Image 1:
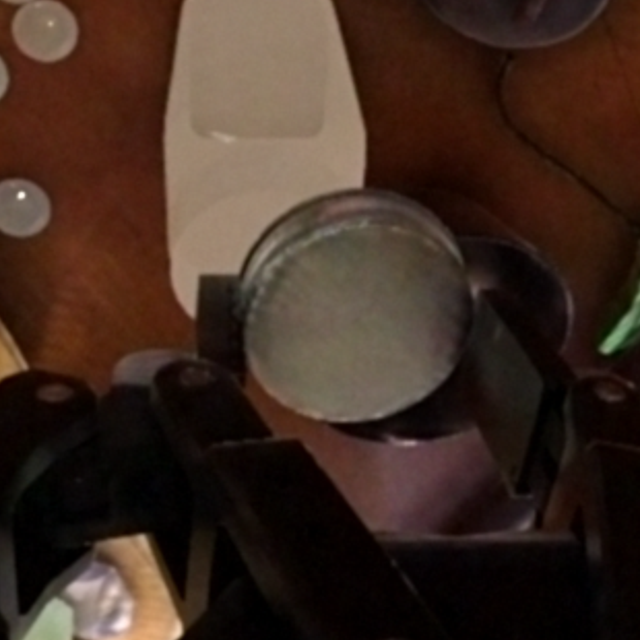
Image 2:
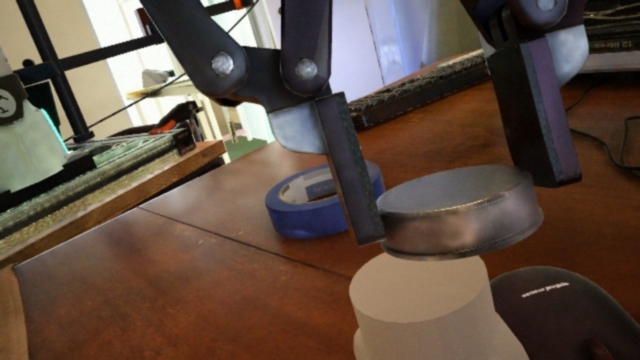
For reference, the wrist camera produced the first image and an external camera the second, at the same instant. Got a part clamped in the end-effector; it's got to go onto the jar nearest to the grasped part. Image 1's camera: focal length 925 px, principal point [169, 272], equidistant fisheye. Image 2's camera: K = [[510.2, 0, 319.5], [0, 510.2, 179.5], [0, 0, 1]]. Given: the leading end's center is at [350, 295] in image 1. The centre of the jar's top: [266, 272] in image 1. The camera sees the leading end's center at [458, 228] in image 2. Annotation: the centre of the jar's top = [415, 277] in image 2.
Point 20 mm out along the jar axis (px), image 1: [269, 342]
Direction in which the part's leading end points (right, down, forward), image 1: [0.02, -0.49, 0.87]
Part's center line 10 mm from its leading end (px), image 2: [450, 193]
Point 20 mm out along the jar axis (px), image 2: [399, 213]
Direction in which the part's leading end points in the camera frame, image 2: [0.26, 0.95, 0.17]
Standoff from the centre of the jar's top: 8.9 mm
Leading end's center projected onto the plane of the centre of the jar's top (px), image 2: [464, 256]
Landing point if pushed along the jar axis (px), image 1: [346, 265]

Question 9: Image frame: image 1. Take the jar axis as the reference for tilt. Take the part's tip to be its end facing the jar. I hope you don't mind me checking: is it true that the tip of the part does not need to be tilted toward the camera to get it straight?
No

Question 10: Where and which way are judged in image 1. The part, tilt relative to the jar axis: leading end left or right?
Left

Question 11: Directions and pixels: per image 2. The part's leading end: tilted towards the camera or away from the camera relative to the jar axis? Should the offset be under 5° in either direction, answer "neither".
Towards

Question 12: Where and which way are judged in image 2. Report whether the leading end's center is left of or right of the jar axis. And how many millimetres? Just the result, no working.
Right, 14.2 mm

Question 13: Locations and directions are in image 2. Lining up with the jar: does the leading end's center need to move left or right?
Left
